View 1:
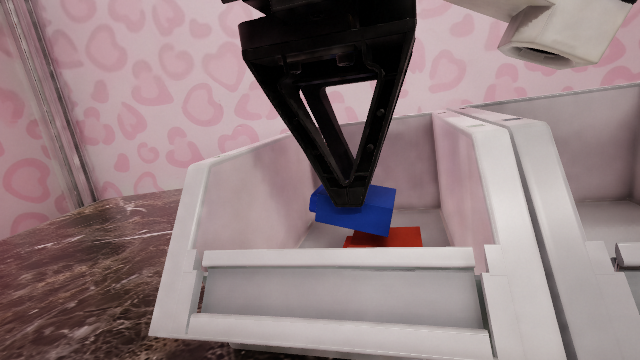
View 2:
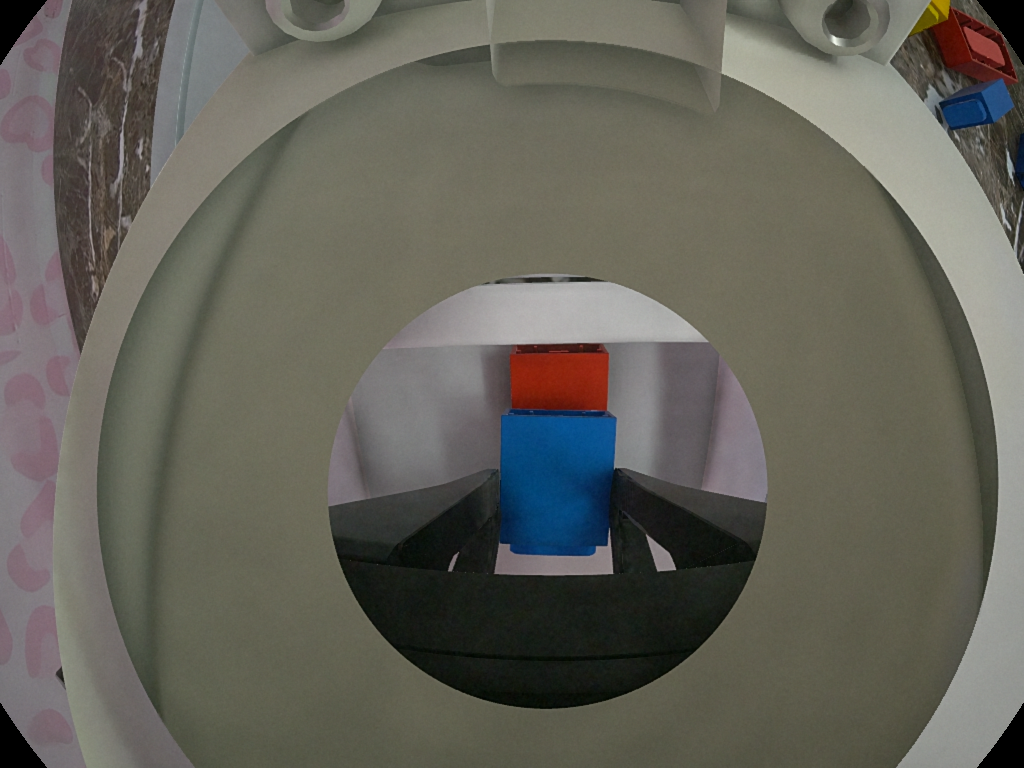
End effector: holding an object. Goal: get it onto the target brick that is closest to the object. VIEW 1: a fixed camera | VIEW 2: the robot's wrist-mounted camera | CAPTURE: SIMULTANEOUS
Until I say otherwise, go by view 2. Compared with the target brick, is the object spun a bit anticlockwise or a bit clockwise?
clockwise
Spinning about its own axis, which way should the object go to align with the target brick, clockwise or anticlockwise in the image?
It should go anticlockwise.
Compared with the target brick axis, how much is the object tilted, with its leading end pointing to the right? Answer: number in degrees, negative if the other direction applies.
-1
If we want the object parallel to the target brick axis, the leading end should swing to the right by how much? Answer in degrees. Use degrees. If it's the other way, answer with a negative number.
+1
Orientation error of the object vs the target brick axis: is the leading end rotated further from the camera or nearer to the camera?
Further
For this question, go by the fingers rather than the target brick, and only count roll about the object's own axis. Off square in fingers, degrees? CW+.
+2°
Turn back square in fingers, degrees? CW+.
-2°
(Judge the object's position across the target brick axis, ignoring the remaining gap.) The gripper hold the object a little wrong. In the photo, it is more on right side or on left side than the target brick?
Left side
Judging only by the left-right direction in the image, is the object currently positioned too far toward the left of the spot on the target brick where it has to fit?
Yes
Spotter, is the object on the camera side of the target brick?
No
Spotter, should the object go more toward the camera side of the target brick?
Yes
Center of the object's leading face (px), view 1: [355, 217]
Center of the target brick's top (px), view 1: [385, 239]
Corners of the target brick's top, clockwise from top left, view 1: [354, 228], [420, 226], [424, 253], [345, 254]
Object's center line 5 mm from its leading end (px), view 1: [356, 209]
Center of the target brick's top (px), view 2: [559, 410]
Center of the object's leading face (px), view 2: [555, 469]
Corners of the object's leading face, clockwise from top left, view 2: [506, 408], [608, 410], [601, 526], [504, 524]
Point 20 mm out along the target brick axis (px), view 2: [561, 435]
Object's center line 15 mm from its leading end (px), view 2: [556, 483]
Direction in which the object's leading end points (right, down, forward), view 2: [0.08, -0.05, 1.00]
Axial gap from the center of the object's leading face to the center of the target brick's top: 13 mm
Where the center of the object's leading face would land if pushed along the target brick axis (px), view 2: [555, 451]
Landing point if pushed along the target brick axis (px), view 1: [358, 238]
